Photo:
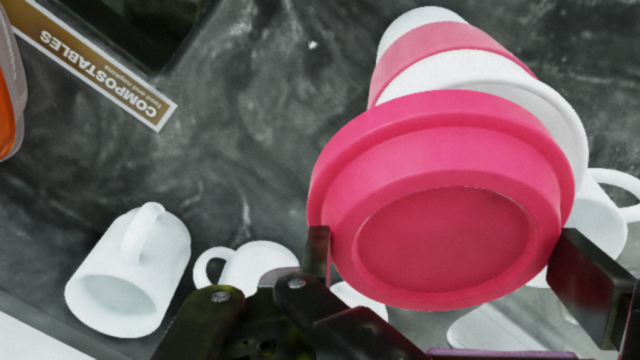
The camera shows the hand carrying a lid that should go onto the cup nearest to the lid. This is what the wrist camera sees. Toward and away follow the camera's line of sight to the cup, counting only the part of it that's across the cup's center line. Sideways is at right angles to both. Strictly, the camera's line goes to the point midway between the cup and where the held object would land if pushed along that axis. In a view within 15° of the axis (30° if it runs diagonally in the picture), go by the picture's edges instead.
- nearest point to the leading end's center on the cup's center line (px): (476, 195)
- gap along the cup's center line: 10.6 mm
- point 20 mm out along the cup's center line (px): (481, 209)
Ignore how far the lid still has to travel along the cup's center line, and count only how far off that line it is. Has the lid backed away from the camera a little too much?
No
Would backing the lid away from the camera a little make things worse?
No
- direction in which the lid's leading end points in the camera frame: [0.04, -0.68, 0.74]
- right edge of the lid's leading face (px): (559, 160)
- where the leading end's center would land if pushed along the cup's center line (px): (426, 178)
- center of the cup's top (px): (470, 180)
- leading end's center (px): (430, 192)
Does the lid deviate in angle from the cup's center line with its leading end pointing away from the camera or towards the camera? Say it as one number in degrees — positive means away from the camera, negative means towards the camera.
-9.5
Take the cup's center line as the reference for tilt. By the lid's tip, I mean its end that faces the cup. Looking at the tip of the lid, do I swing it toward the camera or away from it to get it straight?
Away
